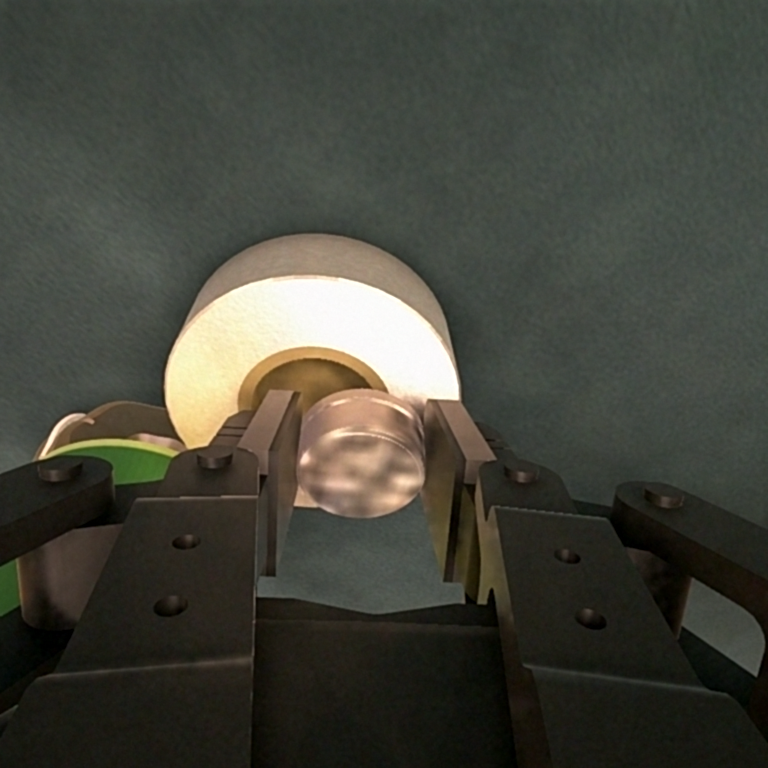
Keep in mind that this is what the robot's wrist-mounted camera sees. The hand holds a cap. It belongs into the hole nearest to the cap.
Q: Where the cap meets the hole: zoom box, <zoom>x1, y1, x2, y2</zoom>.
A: <zoom>180, 280, 540, 640</zoom>
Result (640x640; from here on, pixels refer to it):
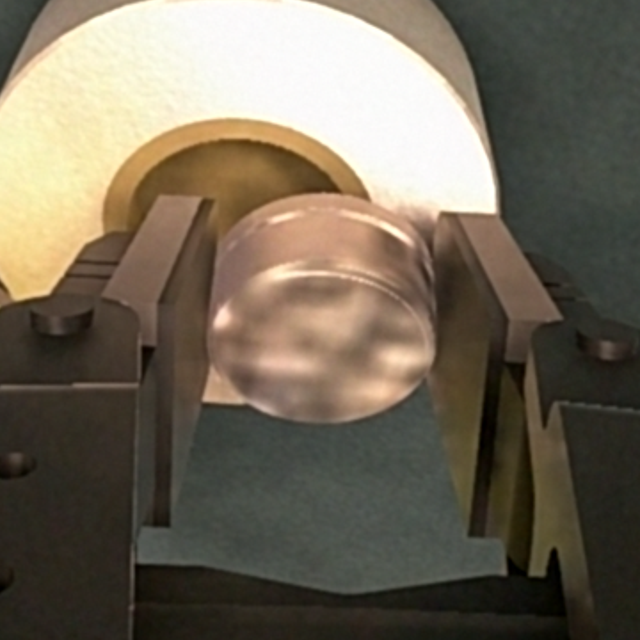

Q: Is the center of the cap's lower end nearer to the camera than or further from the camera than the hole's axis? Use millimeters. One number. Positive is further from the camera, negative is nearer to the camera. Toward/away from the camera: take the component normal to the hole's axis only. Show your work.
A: Leading end at (322, 280), hole at (240, 231)
Gap along the axis ≈ 5.2 mm
Pushed straight in, it lands at (322, 253)
Its miss has a component of 17.7 px further from the camera
Scale that way ≈ 5.95 px/mm
Offset = 17.7 / 5.95 = 3.0 mm
=> 3.0

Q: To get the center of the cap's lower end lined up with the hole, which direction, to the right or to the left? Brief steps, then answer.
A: Leading end at (322, 280), hole at (240, 231)
Gap along the axis ≈ 5.2 mm
Pushed straight in, it lands at (322, 253)
Its miss has a component of 83.5 px to the right
Scale that way ≈ 7.76 px/mm
Offset = 83.5 / 7.76 = 10.8 mm
=> left

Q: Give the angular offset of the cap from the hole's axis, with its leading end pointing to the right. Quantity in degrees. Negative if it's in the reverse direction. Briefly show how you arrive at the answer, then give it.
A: Leading end at (322, 280)
10 mm back along its center line: (322, 337)
If it were straight, that would be at (323, 336)
The difference has a component of 0.6 px to the left
At about 8.42 px/mm, that's 0.6 / 8.42 = 0.1 mm
Its back end leans asin(0.1 / 10) = 1° that way, so its leading end points to the right
=> 1

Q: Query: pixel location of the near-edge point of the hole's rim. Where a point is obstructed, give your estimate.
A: (242, 138)

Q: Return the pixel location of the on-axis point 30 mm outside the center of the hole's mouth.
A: (222, 413)

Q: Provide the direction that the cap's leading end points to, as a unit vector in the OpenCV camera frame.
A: [-0.02, -0.60, 0.80]

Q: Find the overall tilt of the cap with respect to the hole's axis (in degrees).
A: 1°
